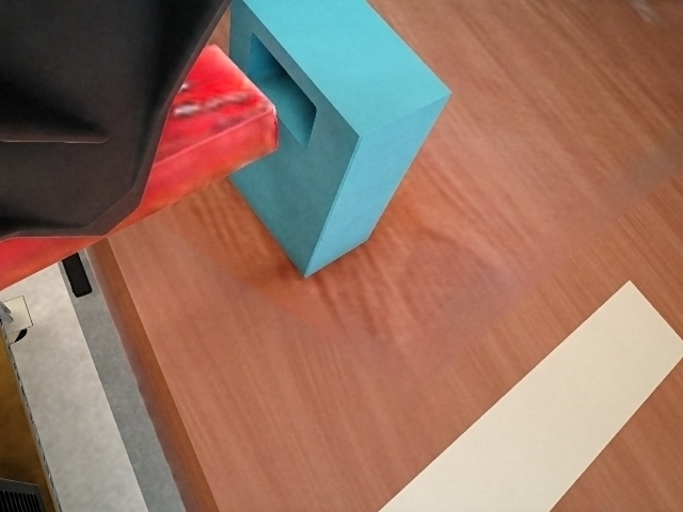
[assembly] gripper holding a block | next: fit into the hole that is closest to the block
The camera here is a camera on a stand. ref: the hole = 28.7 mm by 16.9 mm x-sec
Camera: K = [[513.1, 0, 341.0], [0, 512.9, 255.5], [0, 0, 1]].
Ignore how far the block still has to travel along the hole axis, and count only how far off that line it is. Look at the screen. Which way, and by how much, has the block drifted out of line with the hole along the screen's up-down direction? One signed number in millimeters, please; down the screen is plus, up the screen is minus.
-2.0 mm
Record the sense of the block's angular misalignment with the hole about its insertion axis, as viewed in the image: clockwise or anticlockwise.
anticlockwise
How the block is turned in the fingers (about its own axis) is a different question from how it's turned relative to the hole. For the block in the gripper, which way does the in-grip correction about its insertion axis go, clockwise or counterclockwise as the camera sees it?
clockwise
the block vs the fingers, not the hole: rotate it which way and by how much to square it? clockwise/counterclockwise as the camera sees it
clockwise, 11°
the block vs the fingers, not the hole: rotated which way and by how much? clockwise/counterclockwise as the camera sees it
counterclockwise, 11°
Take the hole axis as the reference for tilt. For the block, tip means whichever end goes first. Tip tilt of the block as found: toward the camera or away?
As found, the tip is tilted 3° toward the camera.
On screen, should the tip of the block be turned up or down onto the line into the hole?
down
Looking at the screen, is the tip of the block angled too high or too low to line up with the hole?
Too high
